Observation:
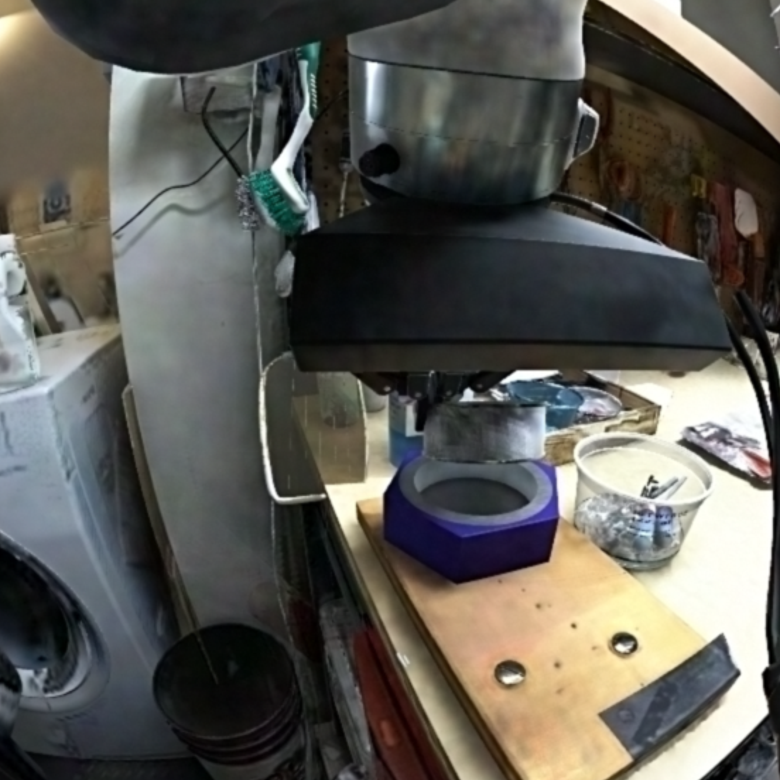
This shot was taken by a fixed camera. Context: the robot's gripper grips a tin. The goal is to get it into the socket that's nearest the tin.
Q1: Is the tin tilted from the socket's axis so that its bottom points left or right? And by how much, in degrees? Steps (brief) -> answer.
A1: Bottom at (483, 454)
30 mm back along its center line: (484, 410)
If it were straight, that would be at (487, 413)
The difference has a component of 2.9 px left
At about 1.49 px/mm, that's 2.9 / 1.49 = 1.9 mm
Its upper end leans asin(1.9 / 30) = 4° that way, so its bottom points right
=> Right, 4°
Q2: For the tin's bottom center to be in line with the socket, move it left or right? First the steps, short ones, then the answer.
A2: Bottom at (483, 454), socket at (476, 480)
Gap along the axis ≈ 18.2 mm
Pushed straight in, it lands at (481, 477)
Its miss has a component of 4.9 px right
Scale that way ≈ 1.43 px/mm
Offset = 4.9 / 1.43 = 3.4 mm
=> Left
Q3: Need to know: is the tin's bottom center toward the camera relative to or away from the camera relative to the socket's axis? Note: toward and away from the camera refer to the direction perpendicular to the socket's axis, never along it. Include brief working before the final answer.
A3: Bottom at (483, 454), socket at (476, 480)
Gap along the axis ≈ 18.2 mm
Pushed straight in, it lands at (481, 477)
Its miss has a component of 3.4 px away from the camera
Scale that way ≈ 0.71 px/mm
Offset = 3.4 / 0.71 = 4.8 mm
=> Away
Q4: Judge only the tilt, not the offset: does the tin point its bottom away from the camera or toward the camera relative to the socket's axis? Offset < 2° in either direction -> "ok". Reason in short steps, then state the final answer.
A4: If it were straight, the tin would be seen about 64° from end-on
It's seen about 82° from end-on
Its upper end leans 82 - 64 = 18° away from the camera, so its bottom points toward the camera
=> Toward
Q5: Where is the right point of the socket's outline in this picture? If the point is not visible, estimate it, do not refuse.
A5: (537, 485)
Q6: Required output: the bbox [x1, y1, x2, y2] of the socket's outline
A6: [414, 452, 537, 515]
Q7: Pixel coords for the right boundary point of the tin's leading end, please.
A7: (544, 455)
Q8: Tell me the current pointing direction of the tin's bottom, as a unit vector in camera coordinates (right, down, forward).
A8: [0.00, 1.00, 0.04]
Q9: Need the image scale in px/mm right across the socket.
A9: 1.4
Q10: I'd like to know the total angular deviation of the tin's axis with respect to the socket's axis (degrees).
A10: 18°
